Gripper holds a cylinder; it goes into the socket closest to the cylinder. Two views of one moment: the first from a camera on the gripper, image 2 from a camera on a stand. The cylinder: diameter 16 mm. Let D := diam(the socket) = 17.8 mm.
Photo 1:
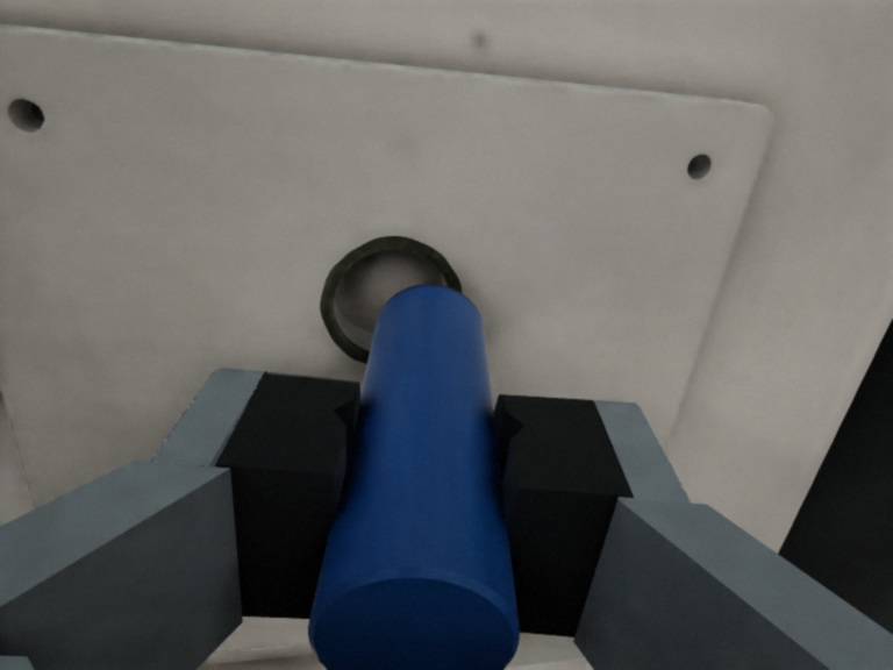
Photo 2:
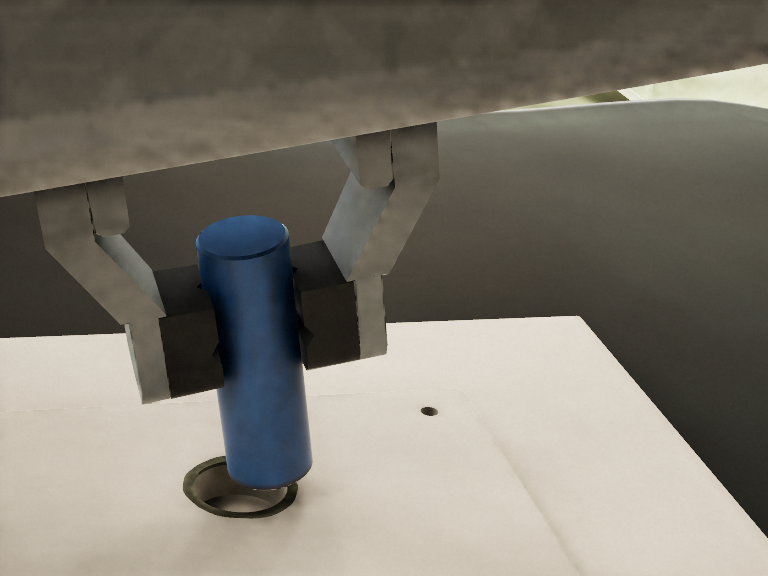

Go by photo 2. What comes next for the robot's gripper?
Swing the cylinder's back end 9.2° right and 4.7° to the far side, pivoting on its leading end. Move the cylinder 5 mm left and 1 mm to the far side. Then push it straight in.
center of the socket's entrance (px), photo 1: (392, 305)
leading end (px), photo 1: (429, 331)
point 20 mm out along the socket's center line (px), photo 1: (408, 372)
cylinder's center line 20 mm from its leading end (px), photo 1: (425, 412)
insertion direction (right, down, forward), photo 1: [-0.18, -0.45, 0.87]
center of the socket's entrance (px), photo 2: (240, 485)
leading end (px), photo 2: (270, 465)
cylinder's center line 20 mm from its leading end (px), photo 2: (259, 376)
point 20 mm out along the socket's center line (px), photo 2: (246, 393)
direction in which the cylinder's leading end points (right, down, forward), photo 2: [0.06, 0.86, 0.50]
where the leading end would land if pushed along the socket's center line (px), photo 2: (268, 489)
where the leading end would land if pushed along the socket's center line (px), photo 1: (424, 316)
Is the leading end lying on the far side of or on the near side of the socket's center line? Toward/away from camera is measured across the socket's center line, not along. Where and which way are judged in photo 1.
far side
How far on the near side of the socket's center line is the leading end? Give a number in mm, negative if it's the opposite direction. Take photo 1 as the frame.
-3
